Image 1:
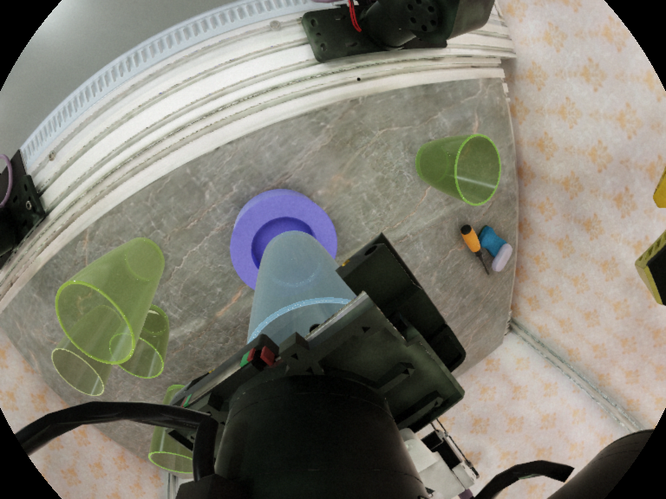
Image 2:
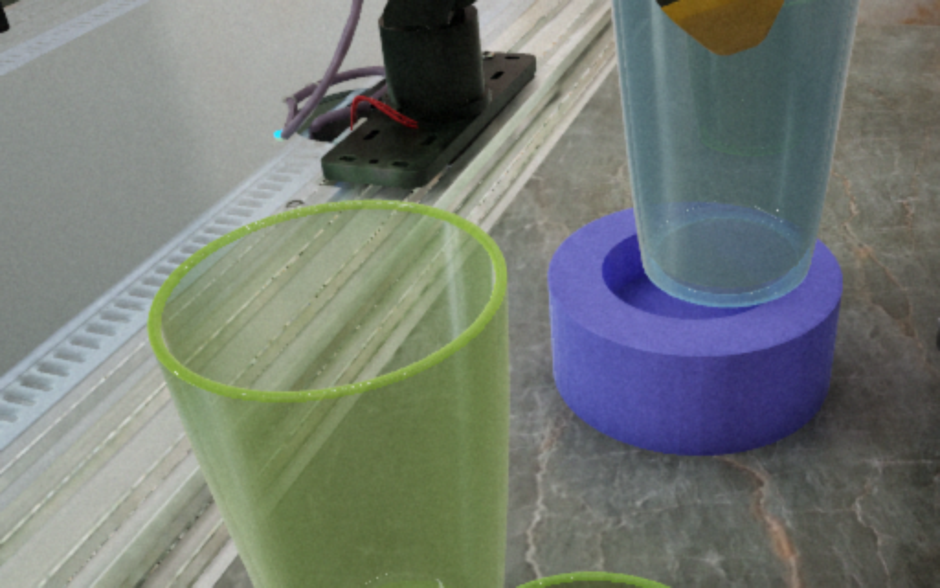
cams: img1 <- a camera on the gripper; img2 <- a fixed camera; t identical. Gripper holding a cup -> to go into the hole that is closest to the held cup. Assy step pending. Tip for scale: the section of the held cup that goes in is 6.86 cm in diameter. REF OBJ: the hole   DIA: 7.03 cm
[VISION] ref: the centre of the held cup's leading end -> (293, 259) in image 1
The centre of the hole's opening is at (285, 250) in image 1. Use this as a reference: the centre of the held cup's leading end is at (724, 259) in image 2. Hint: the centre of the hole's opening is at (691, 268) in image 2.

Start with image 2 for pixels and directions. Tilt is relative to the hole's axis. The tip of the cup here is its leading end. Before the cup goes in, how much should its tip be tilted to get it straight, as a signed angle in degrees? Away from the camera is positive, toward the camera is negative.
-3°
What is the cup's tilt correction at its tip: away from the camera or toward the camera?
The tip needs 3° toward the camera.
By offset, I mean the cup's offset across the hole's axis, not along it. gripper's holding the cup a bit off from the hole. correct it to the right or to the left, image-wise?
to the left
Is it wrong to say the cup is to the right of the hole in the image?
No
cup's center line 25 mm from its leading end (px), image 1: (295, 270)
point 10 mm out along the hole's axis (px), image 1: (286, 253)
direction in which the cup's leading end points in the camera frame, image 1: [-0.24, -0.37, 0.90]
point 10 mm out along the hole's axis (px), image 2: (691, 246)
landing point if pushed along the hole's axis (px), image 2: (724, 267)
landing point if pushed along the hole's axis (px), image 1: (292, 258)
